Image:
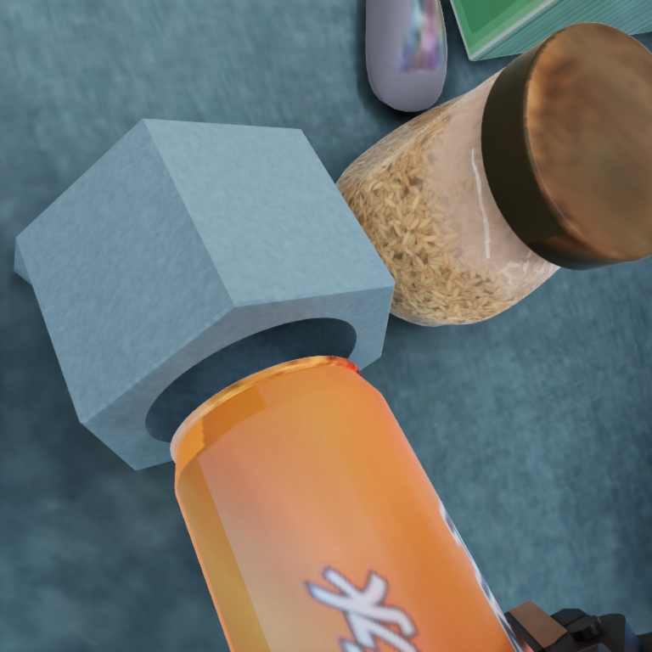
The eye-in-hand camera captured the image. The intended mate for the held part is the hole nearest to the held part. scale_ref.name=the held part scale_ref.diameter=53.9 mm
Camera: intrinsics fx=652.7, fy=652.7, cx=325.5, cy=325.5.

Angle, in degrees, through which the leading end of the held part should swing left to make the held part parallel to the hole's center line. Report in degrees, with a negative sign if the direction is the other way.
1
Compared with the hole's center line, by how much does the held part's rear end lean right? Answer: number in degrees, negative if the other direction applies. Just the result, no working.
-1
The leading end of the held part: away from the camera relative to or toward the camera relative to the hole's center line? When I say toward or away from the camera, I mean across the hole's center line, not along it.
Away
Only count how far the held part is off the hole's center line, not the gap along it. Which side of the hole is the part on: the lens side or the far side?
the far side
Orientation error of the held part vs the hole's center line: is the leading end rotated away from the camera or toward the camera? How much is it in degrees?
4 degrees away
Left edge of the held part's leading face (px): [174, 458]
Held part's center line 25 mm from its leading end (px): [309, 506]
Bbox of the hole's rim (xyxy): [145, 318, 356, 442]
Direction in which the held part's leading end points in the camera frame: [-0.42, -0.79, 0.45]
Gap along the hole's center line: 6.4 mm
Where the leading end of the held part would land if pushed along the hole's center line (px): [257, 392]
